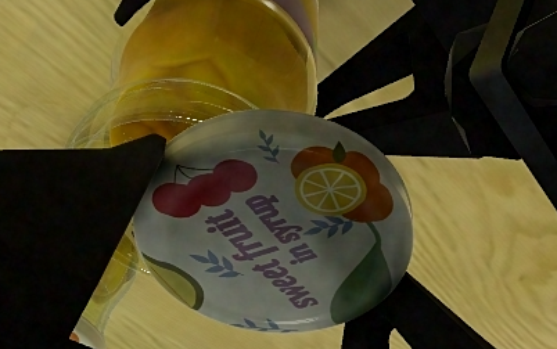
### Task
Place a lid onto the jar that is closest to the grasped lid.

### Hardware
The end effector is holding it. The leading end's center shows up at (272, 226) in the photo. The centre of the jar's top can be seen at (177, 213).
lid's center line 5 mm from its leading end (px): (270, 242)
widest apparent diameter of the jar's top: 242 px
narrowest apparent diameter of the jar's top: 170 px
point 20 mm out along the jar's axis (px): (156, 281)
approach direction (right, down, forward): [0.10, -0.69, 0.72]
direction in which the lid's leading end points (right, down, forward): [0.11, -0.67, 0.73]
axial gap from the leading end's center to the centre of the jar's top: 1.6 mm
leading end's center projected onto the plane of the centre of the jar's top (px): (272, 221)
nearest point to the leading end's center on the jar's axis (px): (175, 218)

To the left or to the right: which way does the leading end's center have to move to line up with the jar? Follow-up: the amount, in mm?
21.4 mm left

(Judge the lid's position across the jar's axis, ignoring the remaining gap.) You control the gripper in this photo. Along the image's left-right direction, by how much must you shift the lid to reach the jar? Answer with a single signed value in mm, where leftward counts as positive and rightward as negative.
+21.4 mm

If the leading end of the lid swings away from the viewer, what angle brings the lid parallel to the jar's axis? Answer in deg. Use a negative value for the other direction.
-1

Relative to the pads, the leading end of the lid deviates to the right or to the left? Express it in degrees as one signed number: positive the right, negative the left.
-1

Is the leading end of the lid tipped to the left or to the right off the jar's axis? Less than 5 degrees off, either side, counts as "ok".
ok

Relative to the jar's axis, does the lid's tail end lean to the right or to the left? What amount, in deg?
1 degree left
